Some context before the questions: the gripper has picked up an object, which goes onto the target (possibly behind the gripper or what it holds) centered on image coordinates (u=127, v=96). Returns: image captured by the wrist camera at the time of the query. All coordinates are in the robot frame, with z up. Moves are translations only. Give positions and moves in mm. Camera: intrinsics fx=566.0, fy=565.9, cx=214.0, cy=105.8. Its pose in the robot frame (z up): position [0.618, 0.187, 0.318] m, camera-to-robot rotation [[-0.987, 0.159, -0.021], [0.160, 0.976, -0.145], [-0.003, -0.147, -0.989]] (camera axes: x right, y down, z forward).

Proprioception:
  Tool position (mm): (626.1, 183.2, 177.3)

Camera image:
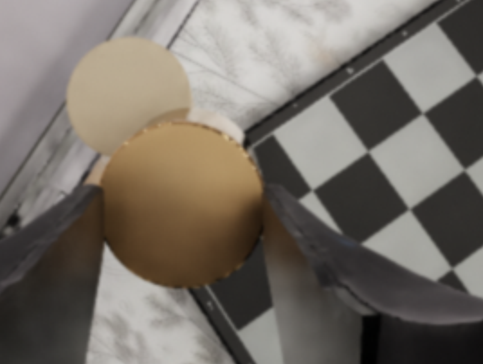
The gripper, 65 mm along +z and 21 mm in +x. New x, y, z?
(647.1, 183.2, 242.3)
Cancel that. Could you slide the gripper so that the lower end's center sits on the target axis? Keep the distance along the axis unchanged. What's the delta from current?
(17.6, -30.4, 0.0)
